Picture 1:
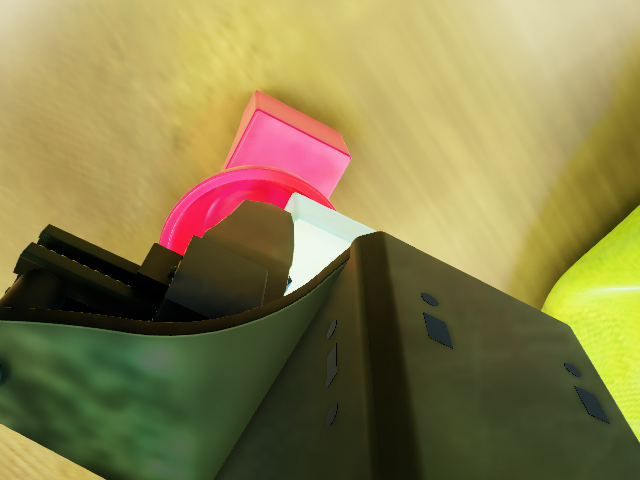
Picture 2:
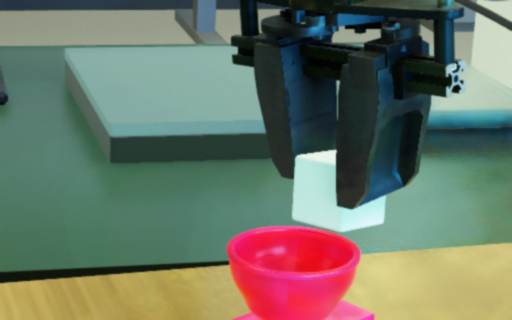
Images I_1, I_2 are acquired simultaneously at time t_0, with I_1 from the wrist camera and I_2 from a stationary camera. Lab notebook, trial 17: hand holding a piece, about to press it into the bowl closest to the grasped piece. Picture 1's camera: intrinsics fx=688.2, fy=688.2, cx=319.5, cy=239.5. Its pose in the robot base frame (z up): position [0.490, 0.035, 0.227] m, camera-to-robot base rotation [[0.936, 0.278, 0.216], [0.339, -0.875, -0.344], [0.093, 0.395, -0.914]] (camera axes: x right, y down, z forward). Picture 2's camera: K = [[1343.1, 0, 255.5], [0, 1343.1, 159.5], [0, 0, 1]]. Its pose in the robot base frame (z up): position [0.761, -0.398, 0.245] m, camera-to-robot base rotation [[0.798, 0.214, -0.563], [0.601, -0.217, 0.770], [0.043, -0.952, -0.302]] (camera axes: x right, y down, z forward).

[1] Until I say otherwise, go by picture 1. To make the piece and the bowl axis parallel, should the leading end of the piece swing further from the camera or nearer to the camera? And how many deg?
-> 7 degrees nearer
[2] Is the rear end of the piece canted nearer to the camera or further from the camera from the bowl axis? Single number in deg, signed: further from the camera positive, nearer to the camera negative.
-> -7
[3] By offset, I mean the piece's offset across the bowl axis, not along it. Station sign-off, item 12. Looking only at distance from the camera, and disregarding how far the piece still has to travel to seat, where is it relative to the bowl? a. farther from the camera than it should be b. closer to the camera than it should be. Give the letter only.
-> b
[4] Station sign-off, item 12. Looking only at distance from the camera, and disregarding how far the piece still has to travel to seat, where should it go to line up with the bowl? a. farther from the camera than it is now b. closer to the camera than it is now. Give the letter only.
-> a
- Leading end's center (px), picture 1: (315,256)
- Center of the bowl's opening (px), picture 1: (255,261)
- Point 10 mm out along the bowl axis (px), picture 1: (255,279)
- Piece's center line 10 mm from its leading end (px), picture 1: (317,270)
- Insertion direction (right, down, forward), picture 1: [-0.09, -0.40, 0.91]
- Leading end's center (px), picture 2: (337,222)
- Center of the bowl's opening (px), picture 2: (293,249)
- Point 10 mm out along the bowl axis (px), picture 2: (295,222)
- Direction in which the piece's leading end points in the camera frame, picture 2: [-0.05, 0.98, 0.18]
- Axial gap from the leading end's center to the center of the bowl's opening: 10.4 mm
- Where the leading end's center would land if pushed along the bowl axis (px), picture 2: (336,249)
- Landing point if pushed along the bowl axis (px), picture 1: (311,239)
